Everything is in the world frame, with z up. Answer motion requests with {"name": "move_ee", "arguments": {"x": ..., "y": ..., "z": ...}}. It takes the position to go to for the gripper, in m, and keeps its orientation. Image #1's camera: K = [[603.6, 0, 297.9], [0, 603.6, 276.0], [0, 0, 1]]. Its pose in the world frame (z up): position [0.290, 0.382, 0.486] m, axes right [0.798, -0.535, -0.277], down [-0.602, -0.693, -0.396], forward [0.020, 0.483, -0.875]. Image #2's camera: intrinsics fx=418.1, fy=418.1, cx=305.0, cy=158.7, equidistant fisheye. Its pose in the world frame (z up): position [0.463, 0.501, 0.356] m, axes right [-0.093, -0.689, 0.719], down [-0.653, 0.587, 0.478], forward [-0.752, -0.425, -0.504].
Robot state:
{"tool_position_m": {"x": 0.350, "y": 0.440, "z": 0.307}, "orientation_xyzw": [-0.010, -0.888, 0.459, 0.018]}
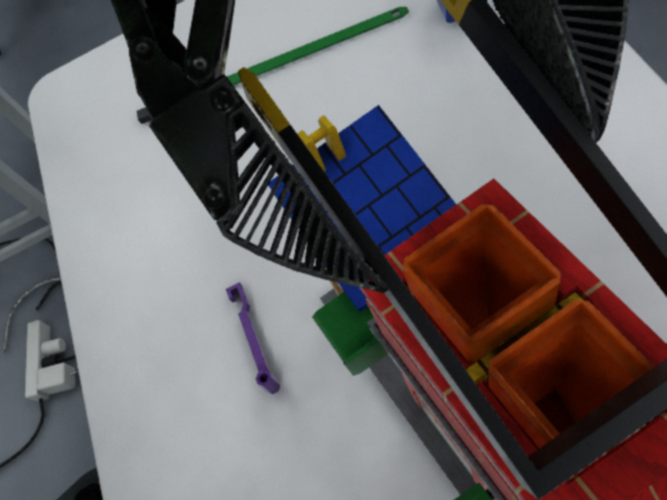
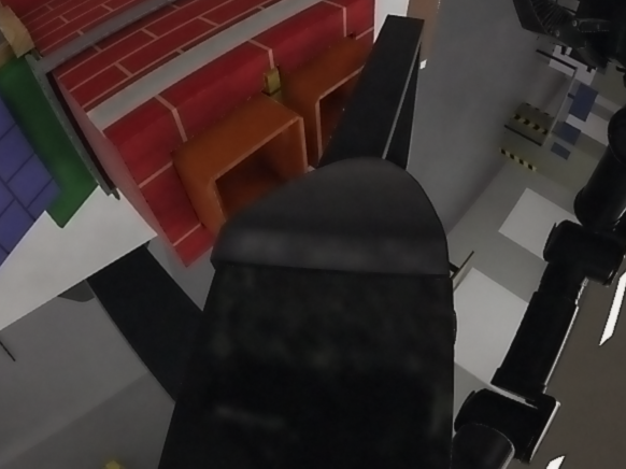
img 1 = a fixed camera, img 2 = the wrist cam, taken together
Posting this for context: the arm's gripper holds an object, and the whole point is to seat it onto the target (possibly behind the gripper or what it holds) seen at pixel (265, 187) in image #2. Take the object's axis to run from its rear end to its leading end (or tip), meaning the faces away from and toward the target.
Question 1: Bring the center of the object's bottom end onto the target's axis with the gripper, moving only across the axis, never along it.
{"name": "move_ee", "arguments": {"x": 0.348, "y": 0.435, "z": 0.307}}
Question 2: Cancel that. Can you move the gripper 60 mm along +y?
{"name": "move_ee", "arguments": {"x": 0.350, "y": 0.500, "z": 0.307}}
